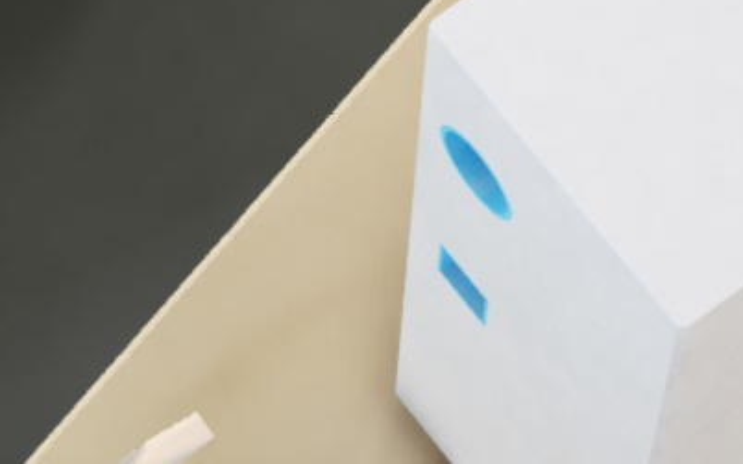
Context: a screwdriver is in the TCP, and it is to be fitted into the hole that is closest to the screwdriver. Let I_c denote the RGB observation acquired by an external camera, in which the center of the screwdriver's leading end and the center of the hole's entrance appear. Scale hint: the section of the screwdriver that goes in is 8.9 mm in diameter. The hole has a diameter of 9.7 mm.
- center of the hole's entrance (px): [475, 172]
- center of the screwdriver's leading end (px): [205, 425]
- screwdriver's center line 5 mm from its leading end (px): [162, 453]
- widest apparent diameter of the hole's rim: 102 px
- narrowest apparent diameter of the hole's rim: 25 px
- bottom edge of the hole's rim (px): [505, 214]
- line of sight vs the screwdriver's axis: 73 degrees
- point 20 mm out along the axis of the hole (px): [308, 292]
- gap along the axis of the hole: 34 mm
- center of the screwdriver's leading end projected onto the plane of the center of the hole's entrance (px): [488, 222]
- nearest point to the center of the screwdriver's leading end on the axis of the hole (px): [188, 377]
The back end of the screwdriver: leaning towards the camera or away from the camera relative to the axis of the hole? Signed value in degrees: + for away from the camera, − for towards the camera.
-7
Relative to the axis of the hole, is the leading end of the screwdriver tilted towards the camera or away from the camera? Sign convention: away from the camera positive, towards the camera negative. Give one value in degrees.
+7
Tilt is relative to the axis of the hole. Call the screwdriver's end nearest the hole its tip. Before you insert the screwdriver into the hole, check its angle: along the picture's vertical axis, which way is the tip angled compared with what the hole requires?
Down
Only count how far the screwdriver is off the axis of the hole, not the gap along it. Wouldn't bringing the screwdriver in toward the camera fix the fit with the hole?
Yes
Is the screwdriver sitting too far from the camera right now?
Yes
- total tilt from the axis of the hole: 7 degrees
